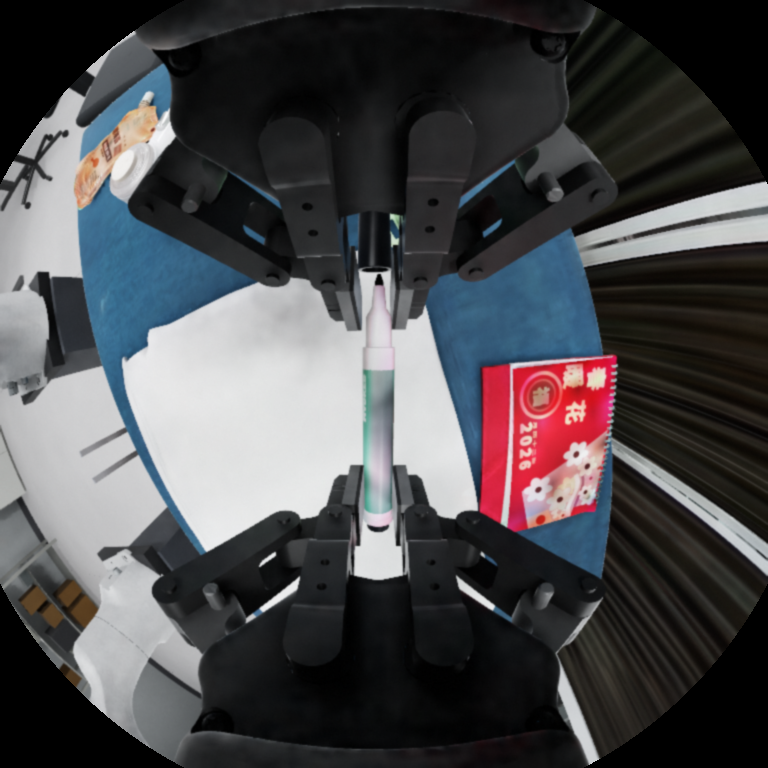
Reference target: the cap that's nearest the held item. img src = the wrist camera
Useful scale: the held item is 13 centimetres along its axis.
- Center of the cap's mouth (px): (375, 269)
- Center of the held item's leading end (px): (379, 273)
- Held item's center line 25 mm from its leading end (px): (378, 327)
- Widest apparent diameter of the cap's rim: 27 px
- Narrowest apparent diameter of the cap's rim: 5 px
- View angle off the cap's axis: 79°
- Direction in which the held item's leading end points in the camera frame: [0.01, -0.99, -0.14]
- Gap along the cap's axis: 2 mm
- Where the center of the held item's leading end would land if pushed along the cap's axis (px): (379, 269)
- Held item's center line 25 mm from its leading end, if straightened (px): (380, 327)
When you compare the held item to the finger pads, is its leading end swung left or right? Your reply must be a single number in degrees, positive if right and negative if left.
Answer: 0
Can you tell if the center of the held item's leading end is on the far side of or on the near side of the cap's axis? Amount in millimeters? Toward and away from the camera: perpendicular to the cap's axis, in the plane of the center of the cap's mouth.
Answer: Can't tell exactly from this view: probably between 6 mm to the near side and 5 mm to the far side. I'd look again from closer, or from another side.
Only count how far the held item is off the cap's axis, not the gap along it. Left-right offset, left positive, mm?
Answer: -2 mm
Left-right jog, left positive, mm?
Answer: 2 mm
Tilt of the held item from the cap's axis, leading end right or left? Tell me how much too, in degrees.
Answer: 2° right
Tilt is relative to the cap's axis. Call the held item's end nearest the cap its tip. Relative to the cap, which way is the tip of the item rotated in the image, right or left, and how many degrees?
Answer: Right, 2 degrees
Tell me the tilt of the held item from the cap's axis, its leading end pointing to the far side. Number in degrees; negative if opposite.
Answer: 3
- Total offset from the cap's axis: 2 mm
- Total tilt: 3°
